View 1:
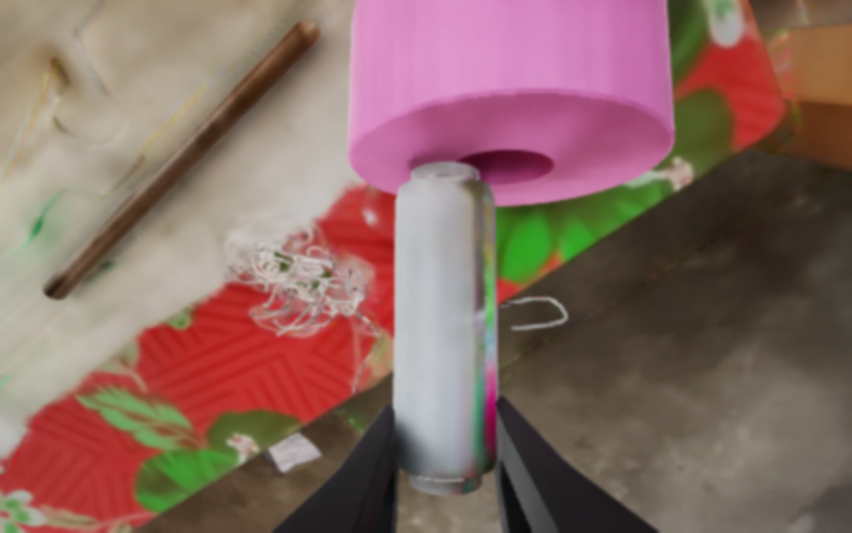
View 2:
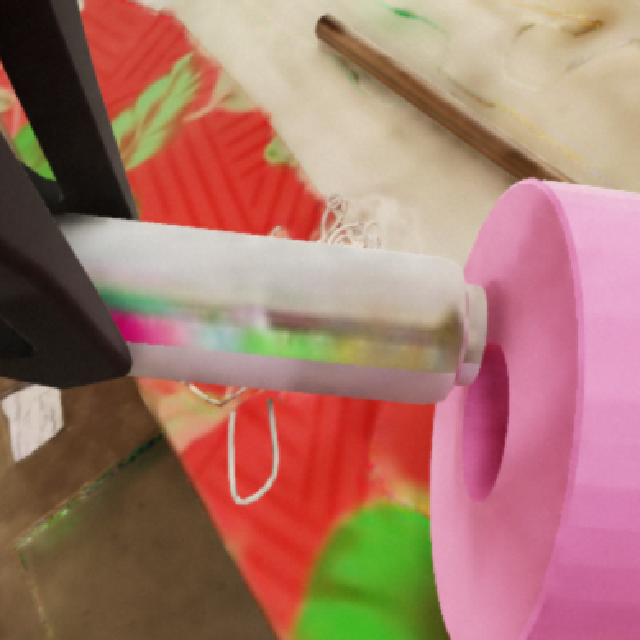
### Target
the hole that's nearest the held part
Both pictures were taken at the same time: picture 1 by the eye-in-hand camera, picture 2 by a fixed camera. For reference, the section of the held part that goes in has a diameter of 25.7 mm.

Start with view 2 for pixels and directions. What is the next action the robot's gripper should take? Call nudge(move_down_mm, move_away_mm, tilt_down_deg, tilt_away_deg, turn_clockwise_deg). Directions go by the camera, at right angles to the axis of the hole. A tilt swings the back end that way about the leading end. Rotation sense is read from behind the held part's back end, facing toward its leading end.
nudge(14.6, -4.7, -1, 0, 0)
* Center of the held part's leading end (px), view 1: [445, 173]
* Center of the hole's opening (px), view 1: [500, 169]
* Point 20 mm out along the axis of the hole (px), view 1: [501, 242]
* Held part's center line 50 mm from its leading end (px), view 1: [445, 368]
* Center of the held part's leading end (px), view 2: [473, 336]
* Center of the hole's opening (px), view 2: [483, 422]
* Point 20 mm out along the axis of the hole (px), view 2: [367, 410]
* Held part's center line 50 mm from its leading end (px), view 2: [184, 305]
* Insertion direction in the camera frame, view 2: [0.99, 0.10, 0.12]
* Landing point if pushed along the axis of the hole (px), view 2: [485, 337]
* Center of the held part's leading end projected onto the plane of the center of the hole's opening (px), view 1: [445, 165]
